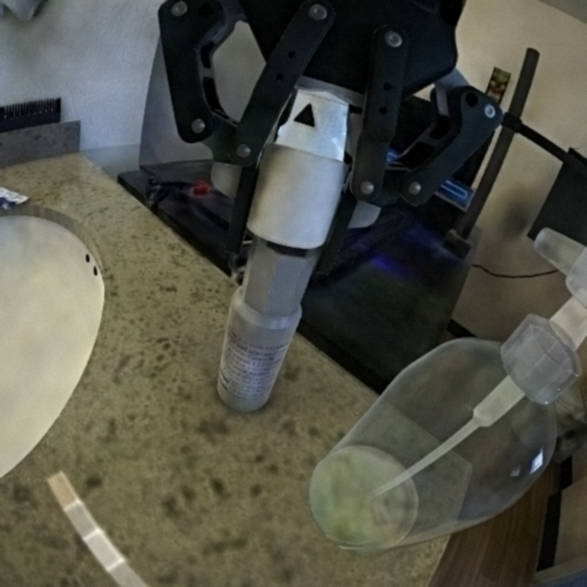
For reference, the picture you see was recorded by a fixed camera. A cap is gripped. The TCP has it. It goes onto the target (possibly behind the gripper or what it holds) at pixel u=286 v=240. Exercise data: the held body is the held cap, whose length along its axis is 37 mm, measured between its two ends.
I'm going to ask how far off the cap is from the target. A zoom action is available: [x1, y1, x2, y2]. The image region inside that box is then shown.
[160, 110, 350, 300]
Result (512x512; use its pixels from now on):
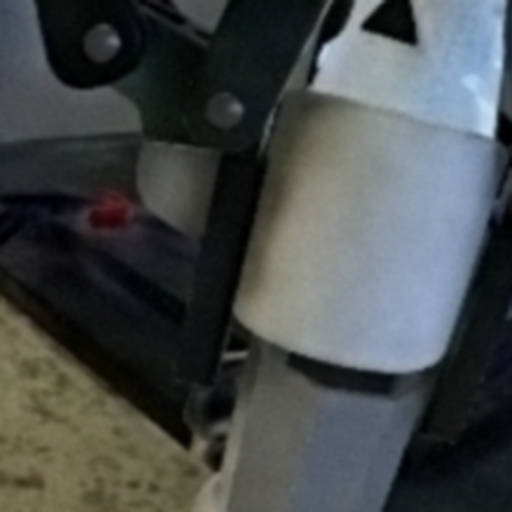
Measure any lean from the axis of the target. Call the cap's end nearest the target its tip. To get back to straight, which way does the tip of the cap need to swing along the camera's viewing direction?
Away from the camera
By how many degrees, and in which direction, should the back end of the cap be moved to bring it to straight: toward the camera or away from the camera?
7°, toward the camera
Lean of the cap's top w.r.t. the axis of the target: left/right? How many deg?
left, 1 degree
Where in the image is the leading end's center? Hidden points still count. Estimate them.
(334, 331)
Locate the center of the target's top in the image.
(342, 350)
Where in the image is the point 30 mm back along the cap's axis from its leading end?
(384, 152)
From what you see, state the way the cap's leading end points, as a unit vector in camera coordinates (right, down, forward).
[-0.26, 0.84, 0.48]
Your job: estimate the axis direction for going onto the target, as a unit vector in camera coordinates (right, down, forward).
[-0.27, 0.77, 0.58]
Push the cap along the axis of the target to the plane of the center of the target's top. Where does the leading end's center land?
(330, 346)
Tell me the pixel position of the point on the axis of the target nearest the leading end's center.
(346, 335)
